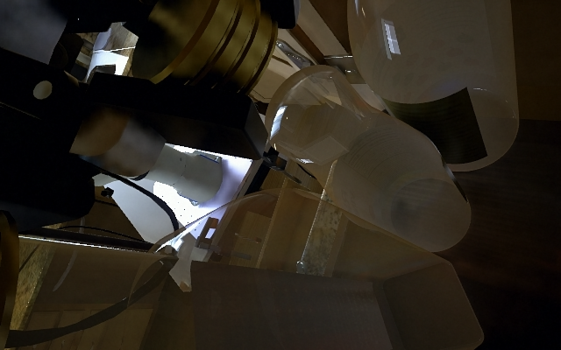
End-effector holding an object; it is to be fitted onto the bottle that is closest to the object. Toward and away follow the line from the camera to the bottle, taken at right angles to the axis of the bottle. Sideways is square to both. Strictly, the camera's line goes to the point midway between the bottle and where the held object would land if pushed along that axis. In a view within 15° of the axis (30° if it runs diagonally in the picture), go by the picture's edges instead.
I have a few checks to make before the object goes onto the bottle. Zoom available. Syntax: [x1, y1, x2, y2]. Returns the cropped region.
[80, 0, 360, 280]
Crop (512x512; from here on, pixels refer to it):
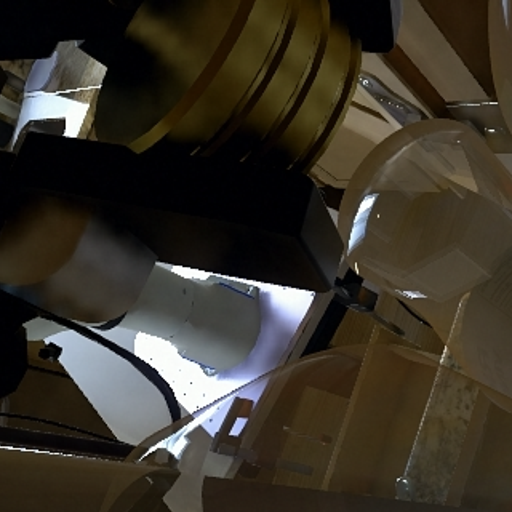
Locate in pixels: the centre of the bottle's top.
[408, 199]
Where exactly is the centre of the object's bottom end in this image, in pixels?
[271, 115]
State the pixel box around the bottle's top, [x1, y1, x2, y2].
[337, 118, 492, 285]
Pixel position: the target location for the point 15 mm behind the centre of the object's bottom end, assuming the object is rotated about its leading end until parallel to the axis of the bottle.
[188, 50]
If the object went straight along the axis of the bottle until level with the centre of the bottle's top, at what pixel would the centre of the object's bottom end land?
[385, 205]
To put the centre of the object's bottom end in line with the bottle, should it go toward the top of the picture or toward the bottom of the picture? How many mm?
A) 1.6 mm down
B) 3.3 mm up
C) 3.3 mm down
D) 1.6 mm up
B
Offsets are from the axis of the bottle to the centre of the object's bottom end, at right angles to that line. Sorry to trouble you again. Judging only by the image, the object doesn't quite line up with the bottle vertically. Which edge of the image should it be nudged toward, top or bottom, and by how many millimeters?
Top, 3.3 mm
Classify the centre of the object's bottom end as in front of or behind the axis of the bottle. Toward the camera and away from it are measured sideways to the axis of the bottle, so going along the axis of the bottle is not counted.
behind
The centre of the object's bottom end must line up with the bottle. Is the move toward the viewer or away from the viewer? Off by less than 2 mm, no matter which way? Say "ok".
toward
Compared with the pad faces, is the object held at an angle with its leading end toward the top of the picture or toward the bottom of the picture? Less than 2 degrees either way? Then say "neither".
neither
